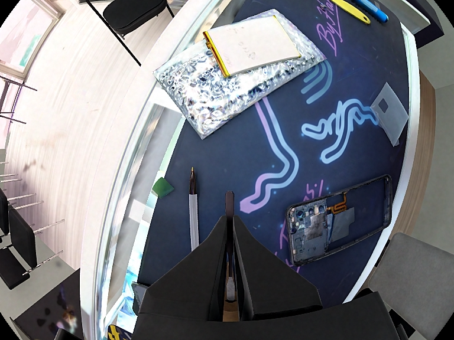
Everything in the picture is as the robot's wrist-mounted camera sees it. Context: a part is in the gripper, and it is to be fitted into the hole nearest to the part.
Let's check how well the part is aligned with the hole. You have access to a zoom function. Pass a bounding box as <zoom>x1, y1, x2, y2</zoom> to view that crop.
<zoom>170, 240, 270, 340</zoom>
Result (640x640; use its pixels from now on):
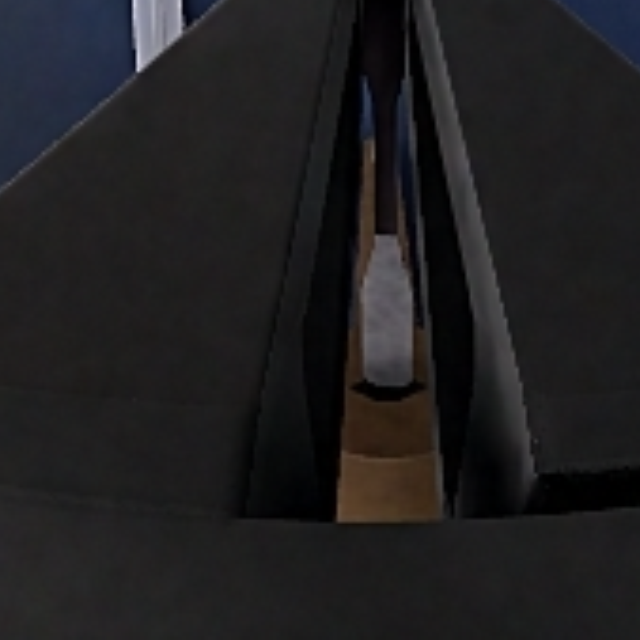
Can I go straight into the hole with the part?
Yes. It's lined up and straight, so guide it straight in.
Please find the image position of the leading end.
x=387, y=385
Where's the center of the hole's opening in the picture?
x=388, y=387
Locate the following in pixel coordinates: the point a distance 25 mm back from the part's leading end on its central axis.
x=386, y=234
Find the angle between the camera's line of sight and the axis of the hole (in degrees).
47
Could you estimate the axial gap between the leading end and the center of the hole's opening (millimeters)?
0
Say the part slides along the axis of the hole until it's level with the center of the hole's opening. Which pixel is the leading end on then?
x=387, y=386
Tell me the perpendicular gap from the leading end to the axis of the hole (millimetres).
0
